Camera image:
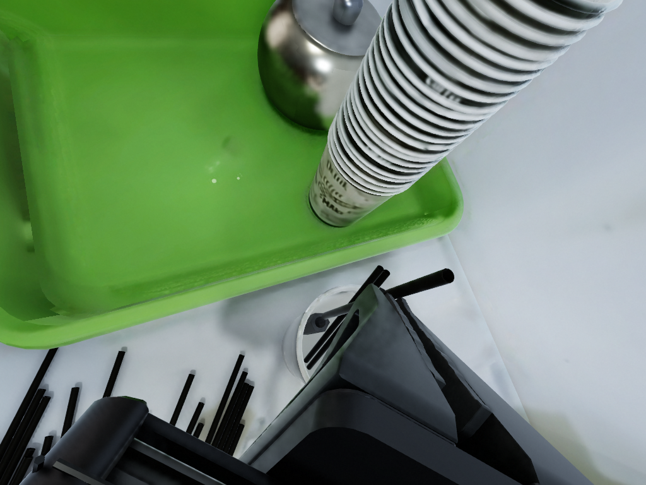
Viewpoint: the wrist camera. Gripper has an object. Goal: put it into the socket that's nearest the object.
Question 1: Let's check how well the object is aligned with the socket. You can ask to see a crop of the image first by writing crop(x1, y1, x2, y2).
crop(250, 270, 350, 370)
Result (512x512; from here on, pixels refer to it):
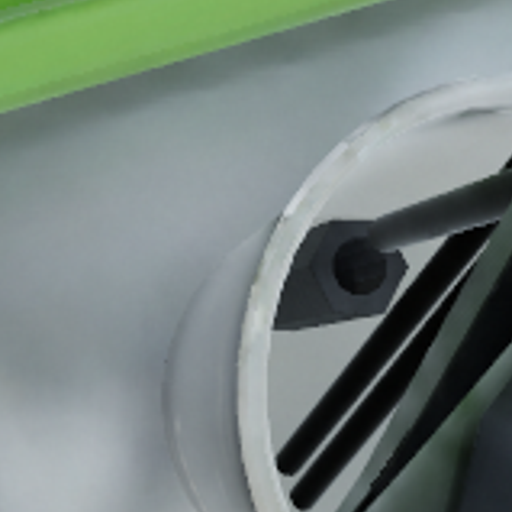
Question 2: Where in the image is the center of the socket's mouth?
(359, 266)
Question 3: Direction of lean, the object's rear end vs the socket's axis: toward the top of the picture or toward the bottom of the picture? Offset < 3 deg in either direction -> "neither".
neither
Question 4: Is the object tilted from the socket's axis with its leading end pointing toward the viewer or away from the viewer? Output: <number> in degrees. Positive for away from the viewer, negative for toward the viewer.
0
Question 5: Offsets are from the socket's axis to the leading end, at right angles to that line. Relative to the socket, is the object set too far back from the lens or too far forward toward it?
Too far forward toward the lens, 3.5 mm.
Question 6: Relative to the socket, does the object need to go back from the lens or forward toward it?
Back from the lens, 3.5 mm.
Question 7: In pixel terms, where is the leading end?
(385, 234)
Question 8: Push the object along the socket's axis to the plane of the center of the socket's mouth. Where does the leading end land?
(329, 252)
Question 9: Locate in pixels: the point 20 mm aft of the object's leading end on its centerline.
(440, 215)
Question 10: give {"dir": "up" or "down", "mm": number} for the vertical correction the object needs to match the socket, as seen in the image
{"dir": "down", "mm": 2.8}
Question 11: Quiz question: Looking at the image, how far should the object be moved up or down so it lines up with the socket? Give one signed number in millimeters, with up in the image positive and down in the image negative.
-2.8 mm
